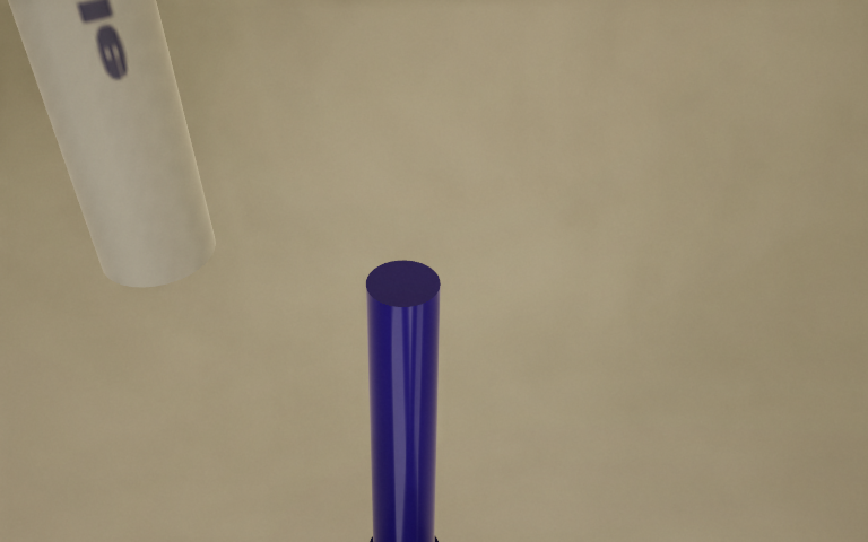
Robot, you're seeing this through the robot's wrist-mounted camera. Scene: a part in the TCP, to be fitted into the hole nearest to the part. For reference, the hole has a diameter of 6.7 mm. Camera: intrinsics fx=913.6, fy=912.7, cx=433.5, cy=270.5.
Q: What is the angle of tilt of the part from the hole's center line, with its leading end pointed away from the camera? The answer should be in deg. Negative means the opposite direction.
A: -1
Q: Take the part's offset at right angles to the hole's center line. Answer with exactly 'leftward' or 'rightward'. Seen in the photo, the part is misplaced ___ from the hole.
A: rightward
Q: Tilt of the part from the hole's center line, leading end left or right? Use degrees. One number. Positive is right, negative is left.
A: 4
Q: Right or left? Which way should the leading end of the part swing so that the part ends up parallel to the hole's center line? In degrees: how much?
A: 4° left
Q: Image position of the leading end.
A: (403, 282)
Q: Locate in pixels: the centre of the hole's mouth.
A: (159, 251)
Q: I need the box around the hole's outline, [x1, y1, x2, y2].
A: [110, 224, 206, 281]
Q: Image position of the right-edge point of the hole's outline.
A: (206, 243)
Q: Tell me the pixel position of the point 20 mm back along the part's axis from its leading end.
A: (403, 448)
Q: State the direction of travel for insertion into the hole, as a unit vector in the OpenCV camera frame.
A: [-0.05, -0.79, -0.62]
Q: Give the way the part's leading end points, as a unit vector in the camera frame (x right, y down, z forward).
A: [0.02, -0.78, -0.62]
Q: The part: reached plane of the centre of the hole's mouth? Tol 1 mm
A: No
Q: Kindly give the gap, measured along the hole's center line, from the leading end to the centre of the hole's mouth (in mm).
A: 7.0
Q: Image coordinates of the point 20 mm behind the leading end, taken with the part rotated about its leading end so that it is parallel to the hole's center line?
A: (418, 448)
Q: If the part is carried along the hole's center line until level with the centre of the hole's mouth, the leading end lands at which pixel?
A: (396, 210)
